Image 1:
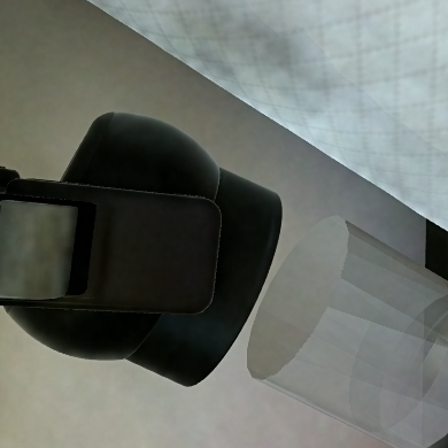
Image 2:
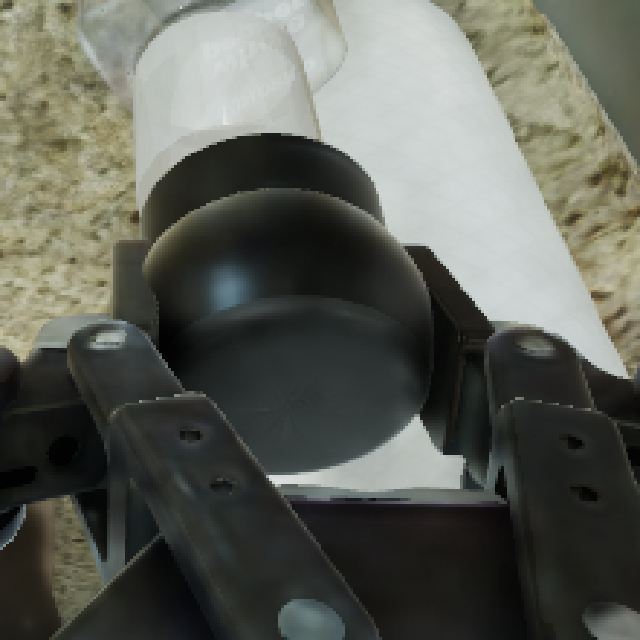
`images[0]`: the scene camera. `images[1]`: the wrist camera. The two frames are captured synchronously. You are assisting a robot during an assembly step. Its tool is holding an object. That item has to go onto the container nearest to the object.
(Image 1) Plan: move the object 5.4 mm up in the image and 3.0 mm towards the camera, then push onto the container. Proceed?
No. Tilt the object's tail end 3° up in the image, pivoting on its leading end. Then make that move, and push it straight on.
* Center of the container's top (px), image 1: (295, 294)
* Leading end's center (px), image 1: (229, 285)
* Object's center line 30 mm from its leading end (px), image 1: (107, 229)
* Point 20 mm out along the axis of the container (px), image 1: (221, 253)
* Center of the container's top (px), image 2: (233, 198)
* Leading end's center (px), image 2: (258, 228)
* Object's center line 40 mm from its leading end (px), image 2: (284, 391)
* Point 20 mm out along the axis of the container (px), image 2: (243, 268)
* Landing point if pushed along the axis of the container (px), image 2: (250, 180)
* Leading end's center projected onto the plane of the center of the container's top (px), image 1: (280, 312)
